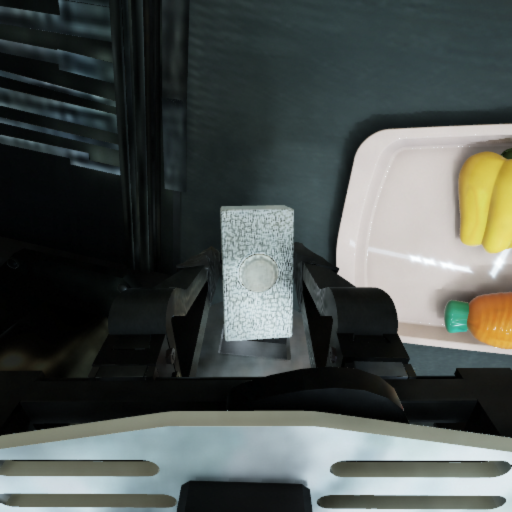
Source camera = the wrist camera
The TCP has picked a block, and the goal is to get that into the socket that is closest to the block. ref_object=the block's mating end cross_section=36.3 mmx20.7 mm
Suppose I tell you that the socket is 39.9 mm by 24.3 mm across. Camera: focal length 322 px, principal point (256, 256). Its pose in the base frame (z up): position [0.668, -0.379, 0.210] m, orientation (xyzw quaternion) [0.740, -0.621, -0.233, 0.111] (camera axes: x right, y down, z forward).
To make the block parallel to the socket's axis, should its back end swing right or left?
Right
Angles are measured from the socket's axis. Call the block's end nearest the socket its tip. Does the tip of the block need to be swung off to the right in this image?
No.
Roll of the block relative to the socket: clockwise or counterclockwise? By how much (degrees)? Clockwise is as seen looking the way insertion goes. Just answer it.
8° counterclockwise
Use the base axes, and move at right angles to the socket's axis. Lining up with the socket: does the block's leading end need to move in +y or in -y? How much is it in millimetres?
0 mm
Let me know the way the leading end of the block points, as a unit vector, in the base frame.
[-0.95, -0.17, 0.24]
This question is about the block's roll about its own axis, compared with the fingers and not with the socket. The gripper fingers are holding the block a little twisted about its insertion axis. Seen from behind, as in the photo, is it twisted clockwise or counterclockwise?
Counterclockwise
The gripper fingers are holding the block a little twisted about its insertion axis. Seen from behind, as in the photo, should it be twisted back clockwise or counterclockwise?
Clockwise
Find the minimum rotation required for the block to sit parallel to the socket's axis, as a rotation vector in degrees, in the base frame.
[0, -14, -9]
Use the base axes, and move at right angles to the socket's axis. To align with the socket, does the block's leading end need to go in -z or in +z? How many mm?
0 mm
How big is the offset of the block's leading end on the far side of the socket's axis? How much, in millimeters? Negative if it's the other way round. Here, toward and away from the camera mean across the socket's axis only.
0
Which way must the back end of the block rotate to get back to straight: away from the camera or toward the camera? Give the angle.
Toward the camera, 15°
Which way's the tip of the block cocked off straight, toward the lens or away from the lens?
Toward
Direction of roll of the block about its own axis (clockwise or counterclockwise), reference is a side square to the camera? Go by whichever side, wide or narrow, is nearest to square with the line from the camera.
Counterclockwise
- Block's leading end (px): (256, 331)
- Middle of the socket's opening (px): (255, 340)
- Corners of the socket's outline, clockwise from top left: (223, 323), (288, 329), (291, 360), (218, 353)
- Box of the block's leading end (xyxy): [223, 321, 292, 342]
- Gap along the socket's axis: 8 mm
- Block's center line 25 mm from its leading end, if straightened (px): (261, 294)
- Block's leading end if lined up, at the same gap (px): (256, 330)
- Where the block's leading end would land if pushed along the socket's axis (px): (255, 341)
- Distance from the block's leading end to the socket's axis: 0 mm
